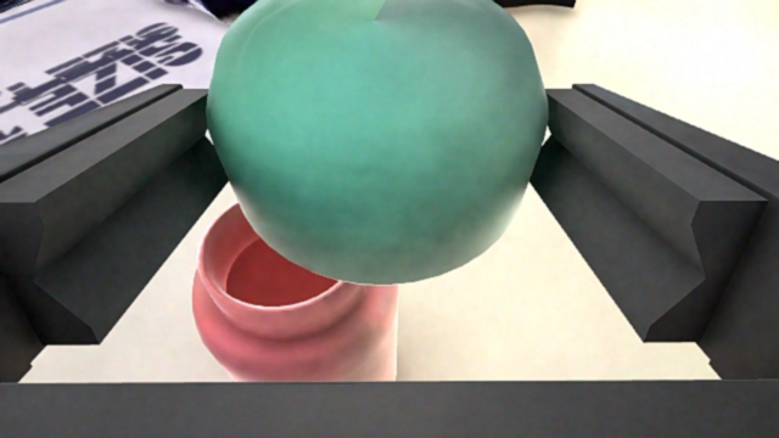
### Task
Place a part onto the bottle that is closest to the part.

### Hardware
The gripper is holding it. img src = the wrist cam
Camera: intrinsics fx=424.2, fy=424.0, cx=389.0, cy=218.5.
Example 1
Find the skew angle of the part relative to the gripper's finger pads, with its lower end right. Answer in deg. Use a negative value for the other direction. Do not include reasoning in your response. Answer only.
0
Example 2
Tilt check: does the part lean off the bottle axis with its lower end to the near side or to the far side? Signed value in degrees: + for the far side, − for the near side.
7
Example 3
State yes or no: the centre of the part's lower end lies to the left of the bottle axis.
No
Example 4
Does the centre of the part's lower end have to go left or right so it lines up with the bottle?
Left
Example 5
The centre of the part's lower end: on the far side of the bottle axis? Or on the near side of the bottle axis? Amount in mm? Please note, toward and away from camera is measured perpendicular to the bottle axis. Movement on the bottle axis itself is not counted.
Near side, 11 mm
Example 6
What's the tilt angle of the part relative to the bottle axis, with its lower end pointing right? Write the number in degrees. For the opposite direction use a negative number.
2
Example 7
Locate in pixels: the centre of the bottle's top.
(283, 242)
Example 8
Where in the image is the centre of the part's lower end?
(379, 165)
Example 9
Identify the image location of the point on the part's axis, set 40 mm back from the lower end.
(374, 25)
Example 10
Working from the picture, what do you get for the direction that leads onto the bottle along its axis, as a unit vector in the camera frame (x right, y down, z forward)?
[0.00, 0.64, 0.77]
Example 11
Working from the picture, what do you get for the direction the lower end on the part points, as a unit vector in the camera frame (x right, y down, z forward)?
[0.00, 0.54, 0.84]
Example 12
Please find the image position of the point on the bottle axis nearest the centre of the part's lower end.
(255, 156)
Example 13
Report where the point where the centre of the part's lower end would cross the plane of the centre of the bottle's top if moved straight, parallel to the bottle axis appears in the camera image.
(382, 250)
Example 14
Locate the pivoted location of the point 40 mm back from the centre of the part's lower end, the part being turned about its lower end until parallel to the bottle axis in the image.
(374, 11)
